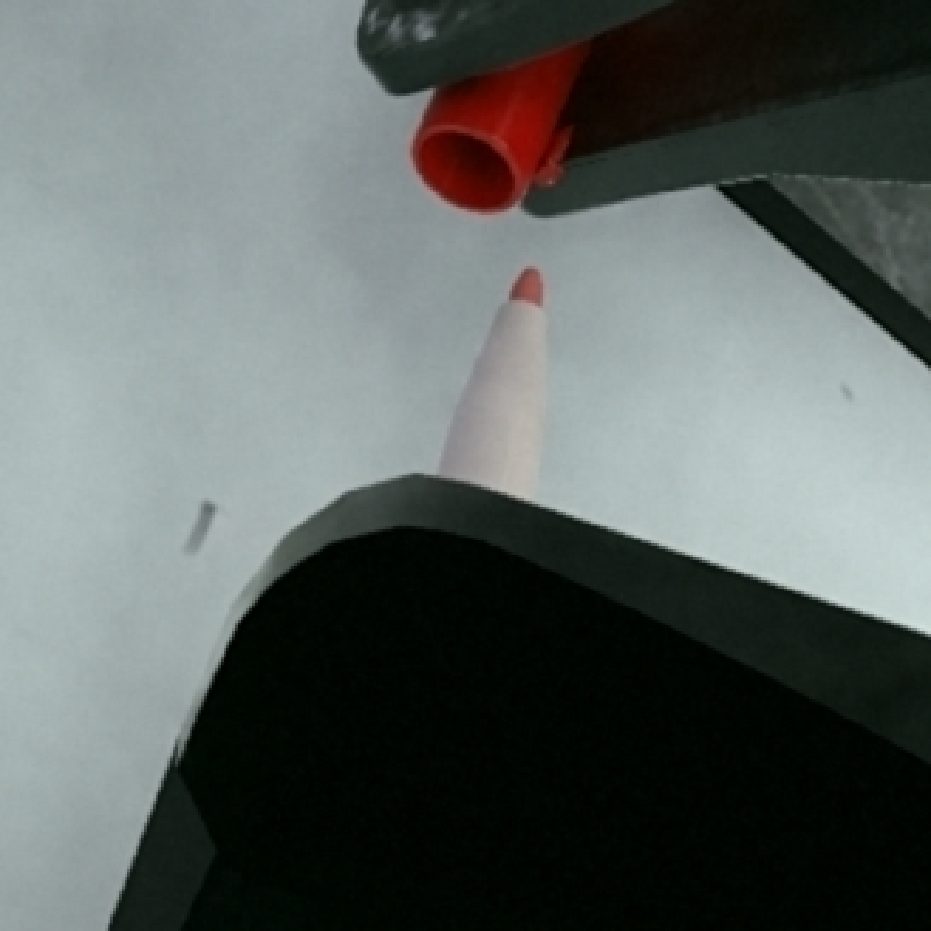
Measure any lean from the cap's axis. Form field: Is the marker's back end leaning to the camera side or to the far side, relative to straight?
The back end leans 3° to the far side.
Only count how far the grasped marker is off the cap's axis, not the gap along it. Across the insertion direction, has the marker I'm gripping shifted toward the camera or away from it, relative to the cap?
It has shifted away from the camera.
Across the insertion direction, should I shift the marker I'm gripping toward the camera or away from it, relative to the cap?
I should shift it toward the camera.
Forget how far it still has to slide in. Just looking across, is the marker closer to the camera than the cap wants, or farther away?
farther away
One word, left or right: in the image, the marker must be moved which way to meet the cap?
left
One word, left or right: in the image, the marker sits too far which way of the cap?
right
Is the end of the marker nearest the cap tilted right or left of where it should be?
left
